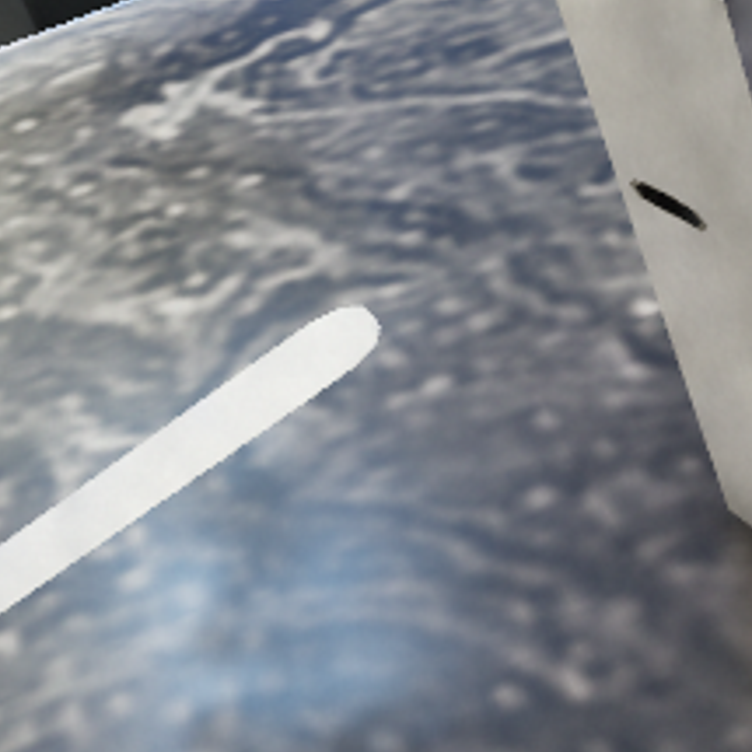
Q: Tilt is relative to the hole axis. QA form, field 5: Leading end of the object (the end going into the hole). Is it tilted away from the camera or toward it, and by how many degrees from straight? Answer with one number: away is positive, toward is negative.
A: -3°

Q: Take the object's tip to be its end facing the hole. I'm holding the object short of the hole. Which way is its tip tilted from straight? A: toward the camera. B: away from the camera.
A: A

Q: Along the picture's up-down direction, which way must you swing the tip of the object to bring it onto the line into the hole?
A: Downward

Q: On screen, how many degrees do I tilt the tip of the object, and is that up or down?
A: 7°, down

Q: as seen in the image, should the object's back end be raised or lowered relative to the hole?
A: it should be raised.

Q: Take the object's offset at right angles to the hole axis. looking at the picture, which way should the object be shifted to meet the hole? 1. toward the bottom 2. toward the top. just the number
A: 1

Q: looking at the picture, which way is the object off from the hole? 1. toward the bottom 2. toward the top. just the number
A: 2

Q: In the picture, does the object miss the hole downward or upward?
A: It misses upward in the picture.

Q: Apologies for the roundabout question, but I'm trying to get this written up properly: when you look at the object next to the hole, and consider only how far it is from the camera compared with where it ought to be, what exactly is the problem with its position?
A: It's too far from the camera
